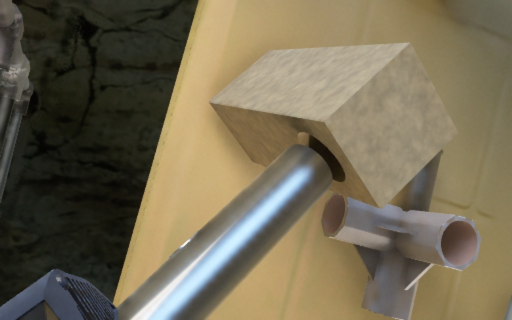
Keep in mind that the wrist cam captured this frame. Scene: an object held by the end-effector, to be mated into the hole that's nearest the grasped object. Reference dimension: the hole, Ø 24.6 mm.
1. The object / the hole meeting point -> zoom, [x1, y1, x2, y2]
[150, 90, 360, 300]
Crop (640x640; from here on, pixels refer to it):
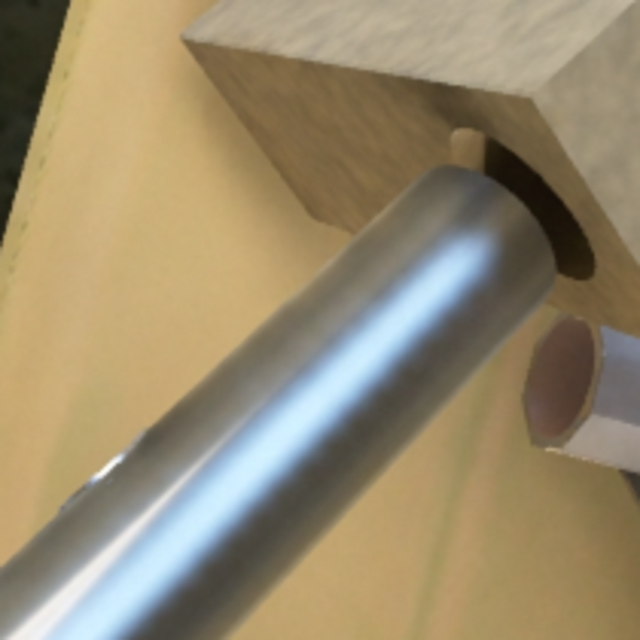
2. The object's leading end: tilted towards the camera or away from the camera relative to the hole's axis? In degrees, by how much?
18.6 degrees away
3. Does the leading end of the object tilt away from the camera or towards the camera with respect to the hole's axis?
away
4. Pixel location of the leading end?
(483, 237)
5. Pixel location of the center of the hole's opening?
(521, 205)
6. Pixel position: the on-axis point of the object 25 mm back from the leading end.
(357, 362)
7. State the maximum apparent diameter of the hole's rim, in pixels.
200
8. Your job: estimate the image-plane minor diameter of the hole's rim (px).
64
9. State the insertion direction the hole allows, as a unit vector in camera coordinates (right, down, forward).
[0.72, -0.65, 0.23]
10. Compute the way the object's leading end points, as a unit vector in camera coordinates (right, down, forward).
[0.63, -0.57, 0.53]
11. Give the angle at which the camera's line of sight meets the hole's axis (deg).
71.3
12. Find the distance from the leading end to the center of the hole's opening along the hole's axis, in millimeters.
6.3
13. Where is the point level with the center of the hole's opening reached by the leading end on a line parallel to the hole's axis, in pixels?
(519, 203)
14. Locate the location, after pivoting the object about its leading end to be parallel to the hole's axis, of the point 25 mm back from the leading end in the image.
(336, 374)
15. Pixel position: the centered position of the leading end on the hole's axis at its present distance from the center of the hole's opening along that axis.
(485, 239)
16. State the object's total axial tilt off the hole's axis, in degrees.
18.7
